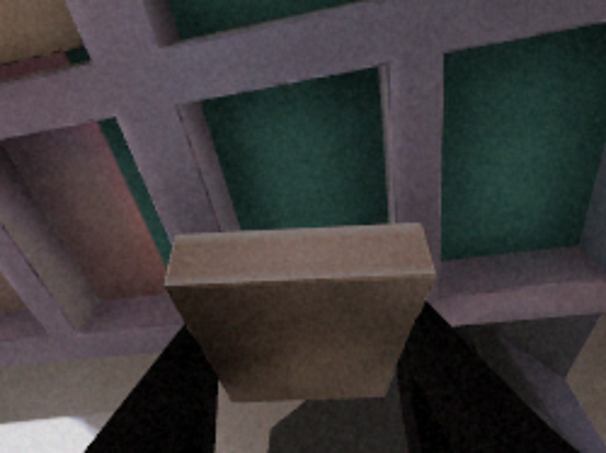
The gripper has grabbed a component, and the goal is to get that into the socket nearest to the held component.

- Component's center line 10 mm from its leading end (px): [304, 358]
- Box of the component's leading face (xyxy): [173, 220, 421, 364]
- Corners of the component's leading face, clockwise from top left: [173, 232], [421, 220], [379, 358], [234, 364]
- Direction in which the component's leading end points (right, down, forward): [-0.02, -0.80, 0.59]
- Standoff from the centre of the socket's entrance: 19.5 mm
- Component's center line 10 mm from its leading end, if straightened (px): [300, 348]
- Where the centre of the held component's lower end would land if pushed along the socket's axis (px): [306, 257]

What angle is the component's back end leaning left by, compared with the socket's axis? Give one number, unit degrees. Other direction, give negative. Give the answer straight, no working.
-5

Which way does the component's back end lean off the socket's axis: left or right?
Right

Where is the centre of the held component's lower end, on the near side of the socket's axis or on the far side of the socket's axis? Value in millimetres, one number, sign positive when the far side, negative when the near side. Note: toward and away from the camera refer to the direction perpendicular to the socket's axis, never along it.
+11.4

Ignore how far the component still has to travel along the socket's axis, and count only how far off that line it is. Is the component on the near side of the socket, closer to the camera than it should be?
No

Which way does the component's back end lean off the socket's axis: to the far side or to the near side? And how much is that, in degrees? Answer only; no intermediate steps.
18° to the far side

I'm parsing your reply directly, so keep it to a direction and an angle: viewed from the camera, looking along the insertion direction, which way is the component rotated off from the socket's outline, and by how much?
clockwise 8°

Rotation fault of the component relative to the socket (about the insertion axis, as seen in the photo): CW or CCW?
CW
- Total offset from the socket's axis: 11.5 mm
